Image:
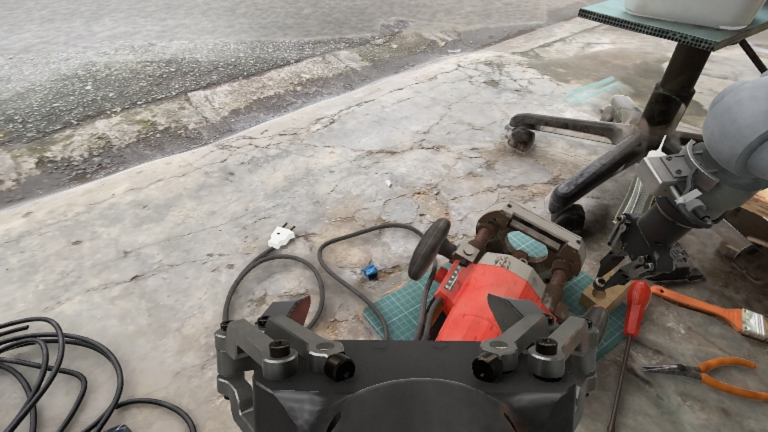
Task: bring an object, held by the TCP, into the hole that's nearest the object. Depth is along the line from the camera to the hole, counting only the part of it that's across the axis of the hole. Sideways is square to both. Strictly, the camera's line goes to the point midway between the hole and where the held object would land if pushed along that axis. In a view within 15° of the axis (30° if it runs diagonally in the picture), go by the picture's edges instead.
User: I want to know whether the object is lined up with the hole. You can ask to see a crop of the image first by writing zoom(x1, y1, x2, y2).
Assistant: zoom(550, 220, 650, 320)
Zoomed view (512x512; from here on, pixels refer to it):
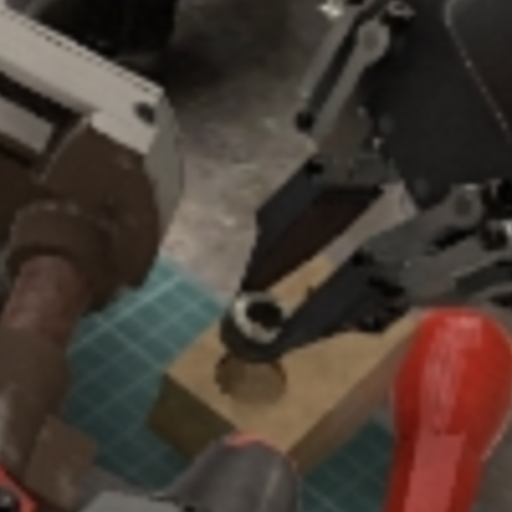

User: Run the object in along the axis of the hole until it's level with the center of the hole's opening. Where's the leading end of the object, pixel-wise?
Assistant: (241, 379)

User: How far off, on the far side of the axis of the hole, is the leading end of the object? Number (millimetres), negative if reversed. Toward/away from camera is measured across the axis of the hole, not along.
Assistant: -1.9

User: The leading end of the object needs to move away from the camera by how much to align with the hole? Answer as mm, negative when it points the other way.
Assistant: 1.9

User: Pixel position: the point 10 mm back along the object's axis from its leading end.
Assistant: (261, 320)

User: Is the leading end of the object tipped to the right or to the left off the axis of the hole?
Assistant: left

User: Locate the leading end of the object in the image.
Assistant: (251, 336)

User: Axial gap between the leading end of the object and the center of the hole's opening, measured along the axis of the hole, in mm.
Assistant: Can't tell exactly from this far: probably 0 to 44 mm. A closer look would settle it.

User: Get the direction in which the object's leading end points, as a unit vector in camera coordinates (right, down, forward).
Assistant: [0.10, 0.62, 0.78]

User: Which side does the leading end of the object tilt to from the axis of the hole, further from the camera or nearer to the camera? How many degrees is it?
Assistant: Can't tell exactly from this view: somewhere between 26 degrees nearer and 6 degrees further. A closer look or another angle would help.

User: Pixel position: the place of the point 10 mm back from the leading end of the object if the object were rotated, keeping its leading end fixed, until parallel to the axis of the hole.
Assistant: (255, 322)
